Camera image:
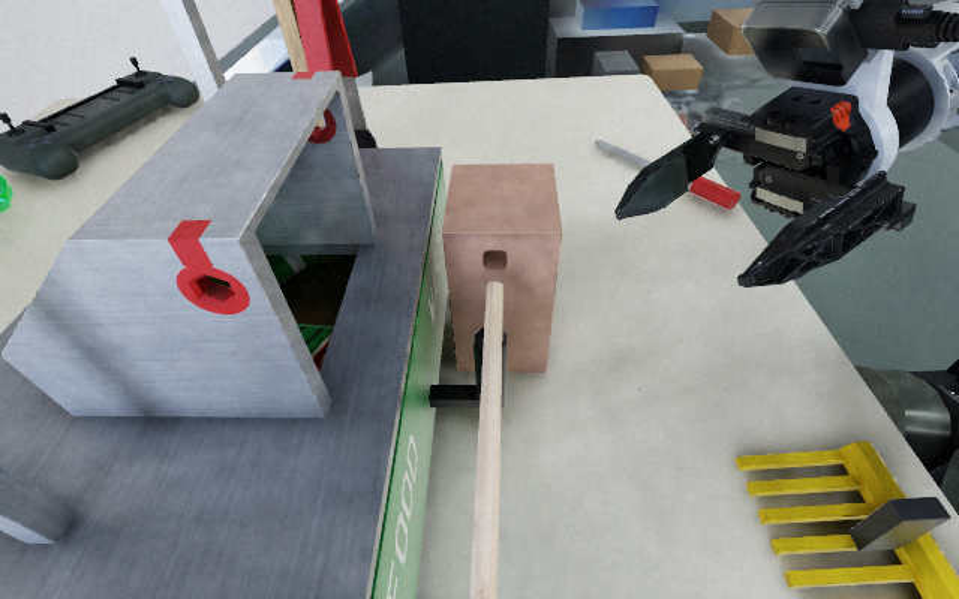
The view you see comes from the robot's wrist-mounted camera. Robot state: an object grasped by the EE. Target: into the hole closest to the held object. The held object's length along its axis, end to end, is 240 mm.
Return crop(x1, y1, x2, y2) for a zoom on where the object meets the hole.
crop(420, 200, 570, 350)
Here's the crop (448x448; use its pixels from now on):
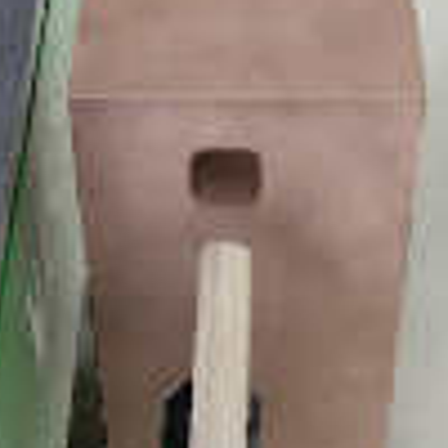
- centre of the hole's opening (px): (225, 177)
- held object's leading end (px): (225, 260)
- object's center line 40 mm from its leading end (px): (218, 440)
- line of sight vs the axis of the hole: 41°
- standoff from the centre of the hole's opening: 18.4 mm
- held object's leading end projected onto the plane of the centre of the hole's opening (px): (227, 185)
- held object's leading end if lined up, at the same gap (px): (223, 253)

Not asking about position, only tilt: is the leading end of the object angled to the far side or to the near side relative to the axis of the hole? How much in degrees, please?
far side, 6°

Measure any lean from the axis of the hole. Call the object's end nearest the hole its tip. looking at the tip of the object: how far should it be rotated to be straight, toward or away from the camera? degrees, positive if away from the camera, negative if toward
-6°

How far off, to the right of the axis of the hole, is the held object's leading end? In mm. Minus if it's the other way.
0.3

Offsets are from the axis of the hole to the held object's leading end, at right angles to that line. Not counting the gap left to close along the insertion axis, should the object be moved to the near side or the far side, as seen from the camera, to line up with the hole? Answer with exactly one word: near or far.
near

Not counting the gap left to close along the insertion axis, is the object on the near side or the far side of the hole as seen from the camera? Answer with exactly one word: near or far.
far
